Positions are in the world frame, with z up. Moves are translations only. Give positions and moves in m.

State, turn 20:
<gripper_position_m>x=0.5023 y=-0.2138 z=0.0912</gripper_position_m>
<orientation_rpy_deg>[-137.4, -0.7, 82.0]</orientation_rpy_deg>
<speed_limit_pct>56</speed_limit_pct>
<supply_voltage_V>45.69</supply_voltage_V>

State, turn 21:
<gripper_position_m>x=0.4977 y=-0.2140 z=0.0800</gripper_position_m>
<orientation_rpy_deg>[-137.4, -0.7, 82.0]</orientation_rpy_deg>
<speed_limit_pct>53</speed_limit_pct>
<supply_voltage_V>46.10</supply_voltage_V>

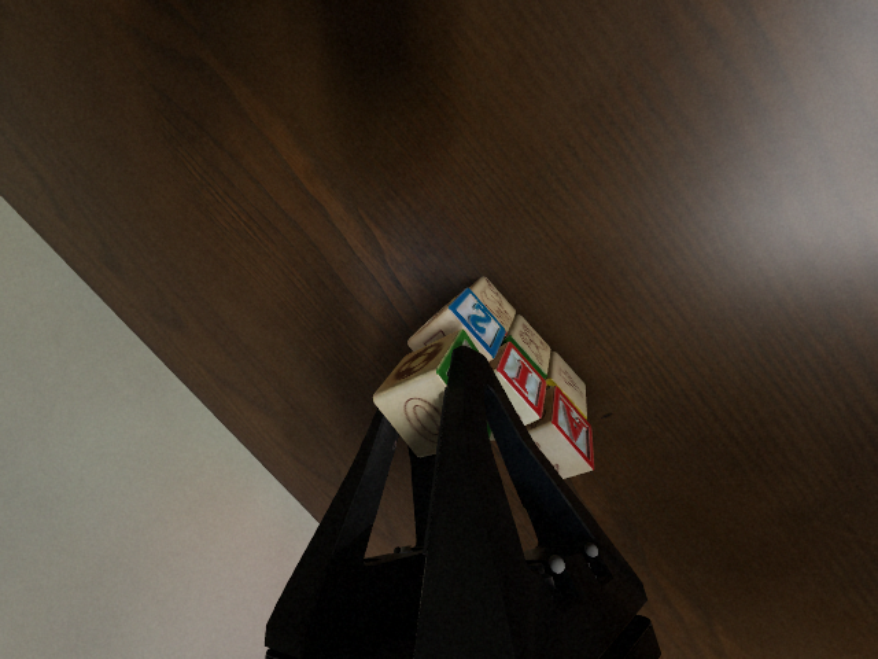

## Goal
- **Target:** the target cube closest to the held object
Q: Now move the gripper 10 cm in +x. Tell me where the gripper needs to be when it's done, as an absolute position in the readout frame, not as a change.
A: x=0.5977 y=-0.2140 z=0.0800

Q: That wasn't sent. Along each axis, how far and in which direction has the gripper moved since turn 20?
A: x=-0.0046 y=-0.0002 z=-0.0112

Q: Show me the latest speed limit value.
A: 53%

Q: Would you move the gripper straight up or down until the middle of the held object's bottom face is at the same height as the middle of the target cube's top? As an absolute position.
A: x=0.4977 y=-0.2140 z=0.0697
